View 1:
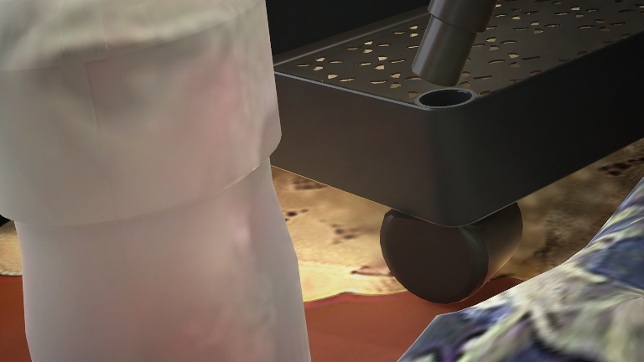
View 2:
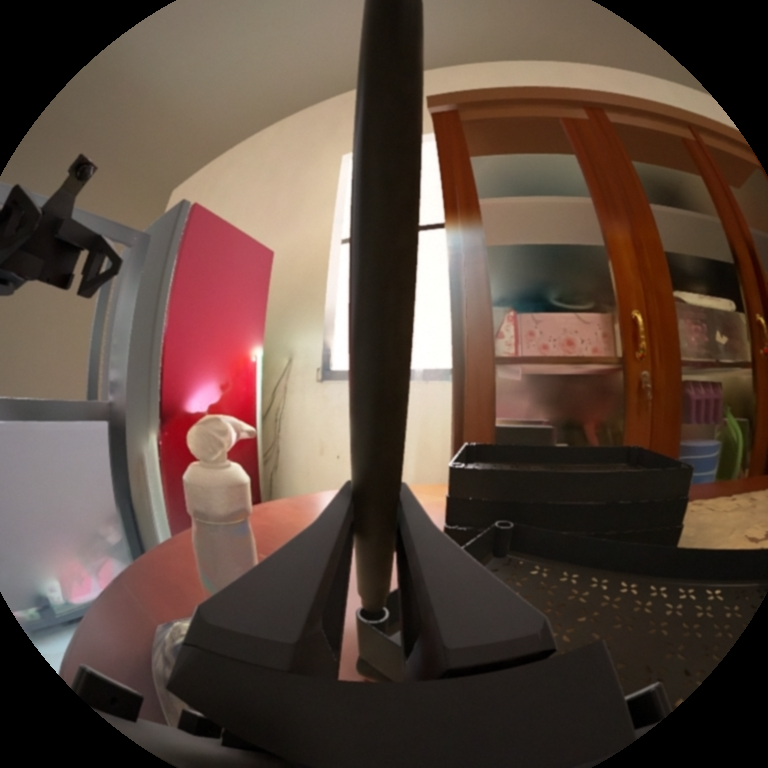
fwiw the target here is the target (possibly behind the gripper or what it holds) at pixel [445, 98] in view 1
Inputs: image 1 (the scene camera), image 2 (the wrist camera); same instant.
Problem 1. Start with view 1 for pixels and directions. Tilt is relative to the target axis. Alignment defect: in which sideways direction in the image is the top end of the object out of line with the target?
Right
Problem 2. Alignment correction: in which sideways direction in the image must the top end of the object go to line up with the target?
Left
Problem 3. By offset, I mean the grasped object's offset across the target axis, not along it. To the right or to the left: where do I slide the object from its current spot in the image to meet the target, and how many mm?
To the right, 2.7 mm
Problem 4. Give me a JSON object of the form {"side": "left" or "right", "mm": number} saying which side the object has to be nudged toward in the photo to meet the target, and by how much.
{"side": "right", "mm": 2.7}
